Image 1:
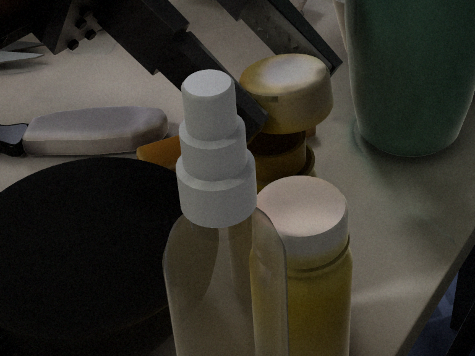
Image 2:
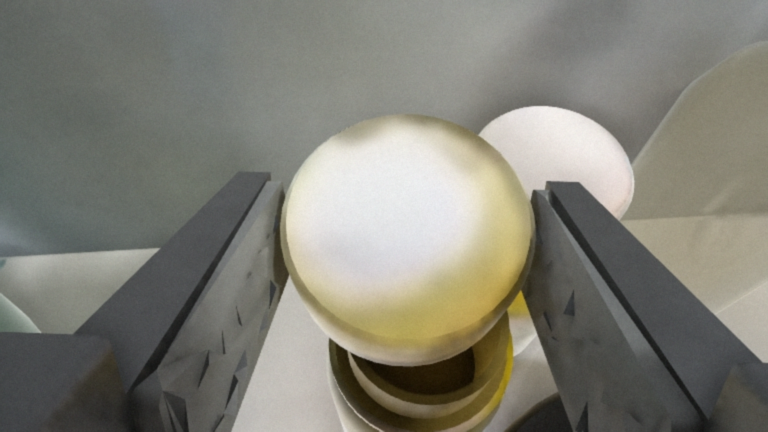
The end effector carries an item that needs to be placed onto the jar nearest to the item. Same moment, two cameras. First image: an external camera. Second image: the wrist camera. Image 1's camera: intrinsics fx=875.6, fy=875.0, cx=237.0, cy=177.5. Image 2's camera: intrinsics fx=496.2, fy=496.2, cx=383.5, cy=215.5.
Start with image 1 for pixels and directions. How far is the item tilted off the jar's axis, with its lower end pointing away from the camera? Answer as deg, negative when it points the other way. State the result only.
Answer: -6
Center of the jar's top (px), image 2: (426, 318)
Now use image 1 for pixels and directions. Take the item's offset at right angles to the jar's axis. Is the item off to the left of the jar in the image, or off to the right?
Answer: It's off to the right.
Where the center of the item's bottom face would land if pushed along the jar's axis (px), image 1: (288, 134)
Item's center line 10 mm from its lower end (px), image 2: (406, 229)
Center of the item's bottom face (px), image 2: (404, 254)
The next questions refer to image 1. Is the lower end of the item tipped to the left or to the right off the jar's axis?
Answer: Right
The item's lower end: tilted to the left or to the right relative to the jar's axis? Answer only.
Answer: Right
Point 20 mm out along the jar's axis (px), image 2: (440, 261)
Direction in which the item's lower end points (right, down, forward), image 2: [0.00, 0.40, 0.92]
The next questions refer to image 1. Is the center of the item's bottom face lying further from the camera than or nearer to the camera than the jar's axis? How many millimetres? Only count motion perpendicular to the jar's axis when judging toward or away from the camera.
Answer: Nearer, 0.3 mm
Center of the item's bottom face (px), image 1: (288, 110)
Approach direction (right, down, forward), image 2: [-0.01, 0.53, 0.85]
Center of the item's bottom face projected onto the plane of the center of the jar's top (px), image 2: (400, 284)
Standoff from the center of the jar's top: 10.5 mm
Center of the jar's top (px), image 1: (268, 134)
